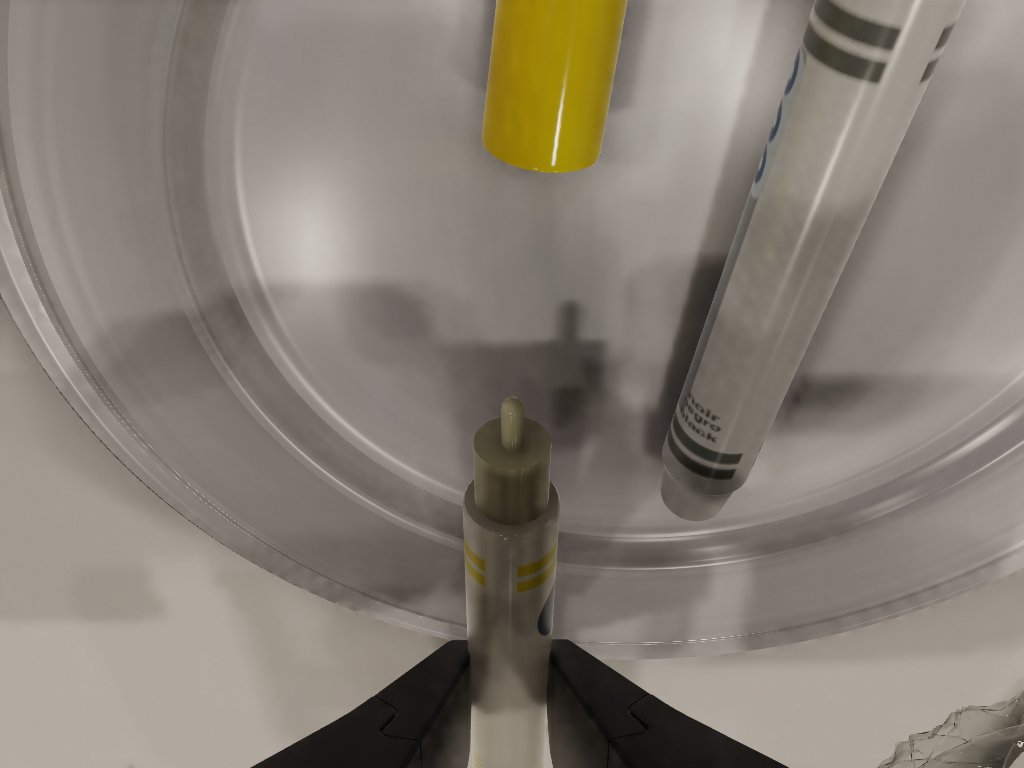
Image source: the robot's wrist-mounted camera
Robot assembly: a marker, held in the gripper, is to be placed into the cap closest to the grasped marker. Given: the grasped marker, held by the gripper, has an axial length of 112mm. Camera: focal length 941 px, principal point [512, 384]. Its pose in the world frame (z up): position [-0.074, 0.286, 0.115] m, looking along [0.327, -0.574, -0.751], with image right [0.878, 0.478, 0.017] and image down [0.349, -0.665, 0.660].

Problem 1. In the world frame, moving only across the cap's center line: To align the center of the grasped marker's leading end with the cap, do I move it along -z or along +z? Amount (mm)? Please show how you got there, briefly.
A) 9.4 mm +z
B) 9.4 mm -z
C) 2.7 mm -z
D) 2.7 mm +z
Move right ≈ -1.1 mm, along [0.92, 0.38, 0.11]
Move to the far side ≈ 9.4 mm, along [0.12, 0.01, -0.99]
z: -1.1 × 0.11 + 9.4 × -0.99 = -9.4 mm
So: B

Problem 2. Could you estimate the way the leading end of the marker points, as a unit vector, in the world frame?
[-0.47, 0.88, -0.02]

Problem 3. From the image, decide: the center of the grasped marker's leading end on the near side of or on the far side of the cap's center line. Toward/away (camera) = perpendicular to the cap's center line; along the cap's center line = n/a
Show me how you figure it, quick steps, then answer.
Leading end at [513, 399], cap at [541, 145]
Gap along the axis ≈ 32.0 mm
Pushed straight in, it lands at [545, 182]
Its miss has a component of 35.7 px to the near side
Scale that way ≈ 3.78 px/mm
Offset = 35.7 / 3.78 = 9.4 mm
So: near side

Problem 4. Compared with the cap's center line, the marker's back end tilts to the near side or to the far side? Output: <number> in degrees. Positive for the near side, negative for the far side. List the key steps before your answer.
Leading end at [513, 399]
50 mm back along its center line: [509, 624]
If it were straight, that would be at [478, 628]
The difference has a component of 6.8 px to the far side
At about 4.94 px/mm, that's 6.8 / 4.94 = 1.4 mm
Its back end leans asin(1.4 / 50) = 2° that way, so its leading end points to the near side
So: -2

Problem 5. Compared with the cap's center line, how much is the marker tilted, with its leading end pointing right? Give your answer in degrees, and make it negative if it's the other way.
-6

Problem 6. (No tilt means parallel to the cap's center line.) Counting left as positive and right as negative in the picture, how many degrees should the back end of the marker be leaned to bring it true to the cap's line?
6°

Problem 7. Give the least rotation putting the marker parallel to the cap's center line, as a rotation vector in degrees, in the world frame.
[-1, -1, -6]

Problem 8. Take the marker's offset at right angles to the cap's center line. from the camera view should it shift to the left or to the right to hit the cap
to the left
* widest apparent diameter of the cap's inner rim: 114 px
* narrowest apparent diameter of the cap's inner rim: 49 px
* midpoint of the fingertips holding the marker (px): [514, 657]
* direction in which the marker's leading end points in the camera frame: [0.01, -0.77, -0.64]
